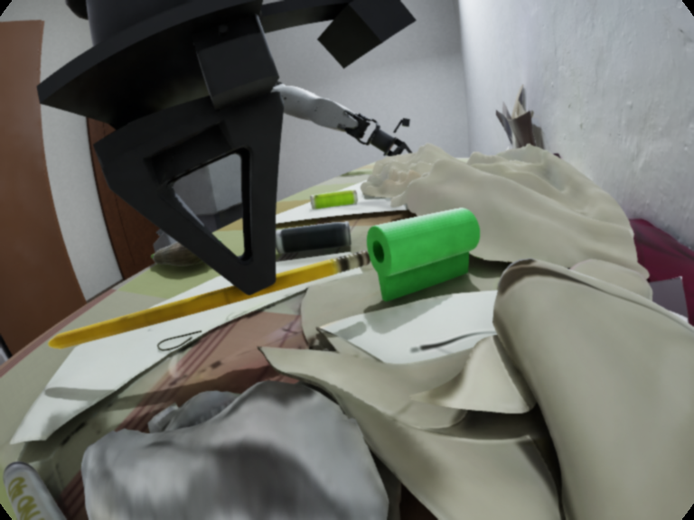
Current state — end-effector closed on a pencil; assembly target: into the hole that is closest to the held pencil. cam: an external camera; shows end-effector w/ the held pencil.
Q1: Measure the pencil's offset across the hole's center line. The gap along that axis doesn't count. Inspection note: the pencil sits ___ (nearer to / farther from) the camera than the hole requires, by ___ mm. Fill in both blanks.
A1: Nearer to, 4.7 mm

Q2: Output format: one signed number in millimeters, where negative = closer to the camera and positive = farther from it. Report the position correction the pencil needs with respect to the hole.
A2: 4.7

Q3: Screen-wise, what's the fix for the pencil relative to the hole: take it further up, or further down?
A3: Take it further up on the screen.
